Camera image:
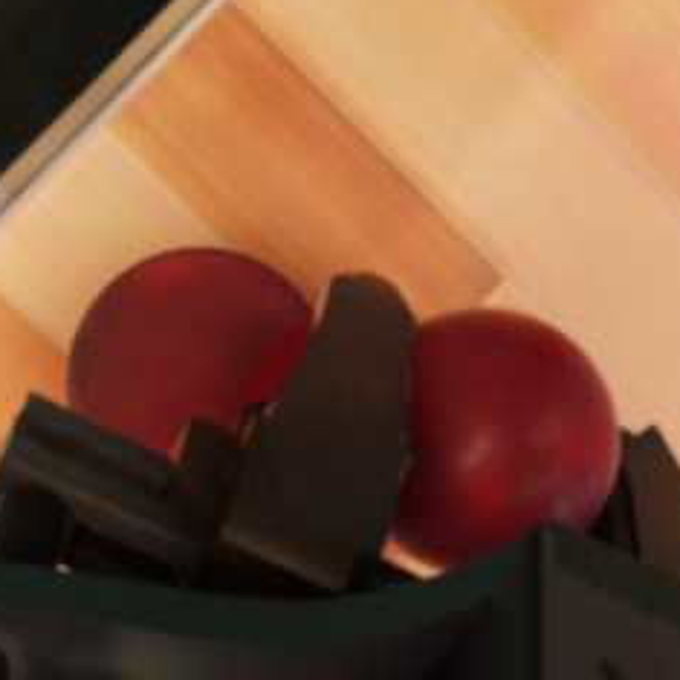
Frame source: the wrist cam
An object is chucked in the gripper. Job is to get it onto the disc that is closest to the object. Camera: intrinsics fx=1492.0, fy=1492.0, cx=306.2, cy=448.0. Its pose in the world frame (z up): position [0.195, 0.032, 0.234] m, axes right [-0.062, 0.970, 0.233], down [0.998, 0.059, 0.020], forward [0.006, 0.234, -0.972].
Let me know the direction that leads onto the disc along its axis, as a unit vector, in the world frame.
[0.00, 0.00, -1.00]

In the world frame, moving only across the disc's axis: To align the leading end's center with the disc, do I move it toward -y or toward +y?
-y

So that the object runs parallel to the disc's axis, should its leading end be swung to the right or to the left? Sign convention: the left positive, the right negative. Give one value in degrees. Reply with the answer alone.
0

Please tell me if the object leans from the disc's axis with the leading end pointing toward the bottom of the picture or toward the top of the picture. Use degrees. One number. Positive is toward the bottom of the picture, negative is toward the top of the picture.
0

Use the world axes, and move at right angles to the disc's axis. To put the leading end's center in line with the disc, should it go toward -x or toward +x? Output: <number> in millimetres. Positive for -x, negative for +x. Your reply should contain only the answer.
6.8

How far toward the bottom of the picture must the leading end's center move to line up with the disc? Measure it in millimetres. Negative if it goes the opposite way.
-8.3

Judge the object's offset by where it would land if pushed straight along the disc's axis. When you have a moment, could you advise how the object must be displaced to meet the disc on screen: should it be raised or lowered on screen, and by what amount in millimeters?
Raised, 8.3 mm

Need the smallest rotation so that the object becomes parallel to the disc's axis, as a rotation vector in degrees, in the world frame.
[0, 0, 0]

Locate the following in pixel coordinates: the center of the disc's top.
(205, 382)

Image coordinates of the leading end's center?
(357, 438)

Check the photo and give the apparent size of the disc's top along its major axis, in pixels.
273

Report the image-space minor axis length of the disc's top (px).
267

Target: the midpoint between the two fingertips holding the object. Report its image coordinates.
(467, 406)

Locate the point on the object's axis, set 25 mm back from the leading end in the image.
(406, 440)

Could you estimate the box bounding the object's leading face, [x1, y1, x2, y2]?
[229, 308, 480, 568]

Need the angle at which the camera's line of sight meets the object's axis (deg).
15

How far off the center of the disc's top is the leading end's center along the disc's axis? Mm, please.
Unclear from nearly end-on: probably 0 to 6 mm. A look from the side would help.

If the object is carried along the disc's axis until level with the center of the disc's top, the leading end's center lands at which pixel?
(355, 438)

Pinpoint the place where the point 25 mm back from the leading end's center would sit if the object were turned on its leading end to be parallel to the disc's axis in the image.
(406, 441)

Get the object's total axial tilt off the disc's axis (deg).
0
